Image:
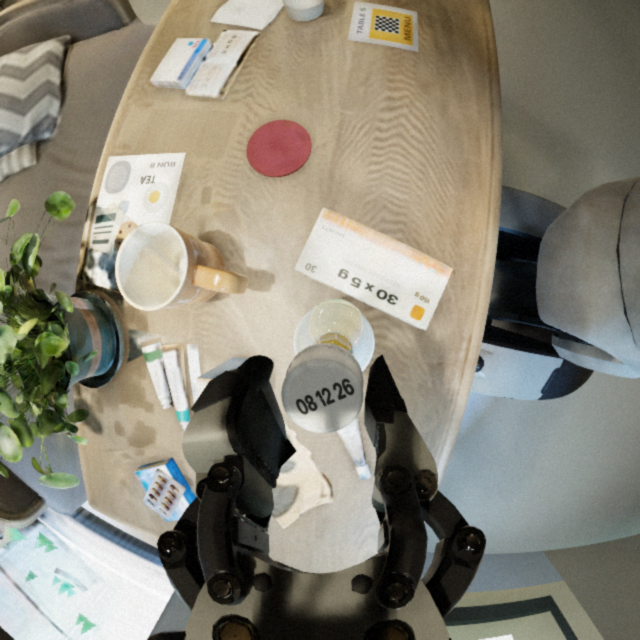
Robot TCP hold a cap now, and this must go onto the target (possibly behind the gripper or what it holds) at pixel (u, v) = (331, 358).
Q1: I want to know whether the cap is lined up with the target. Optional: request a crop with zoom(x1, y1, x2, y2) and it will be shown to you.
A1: zoom(270, 320, 430, 480)
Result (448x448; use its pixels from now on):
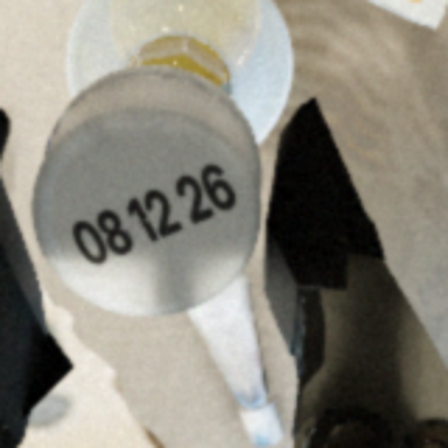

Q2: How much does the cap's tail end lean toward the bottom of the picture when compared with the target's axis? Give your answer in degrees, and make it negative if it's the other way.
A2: 4

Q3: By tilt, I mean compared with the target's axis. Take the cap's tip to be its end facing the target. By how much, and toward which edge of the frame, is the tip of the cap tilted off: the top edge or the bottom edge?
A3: 4° toward the top edge
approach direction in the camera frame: [0.06, -0.09, 0.99]
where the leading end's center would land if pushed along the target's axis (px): [165, 93]
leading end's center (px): [153, 165]
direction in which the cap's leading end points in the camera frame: [0.07, -0.15, 0.99]

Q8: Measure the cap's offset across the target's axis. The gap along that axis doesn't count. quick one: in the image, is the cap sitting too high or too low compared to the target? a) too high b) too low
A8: a

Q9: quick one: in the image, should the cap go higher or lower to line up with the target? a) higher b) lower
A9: b
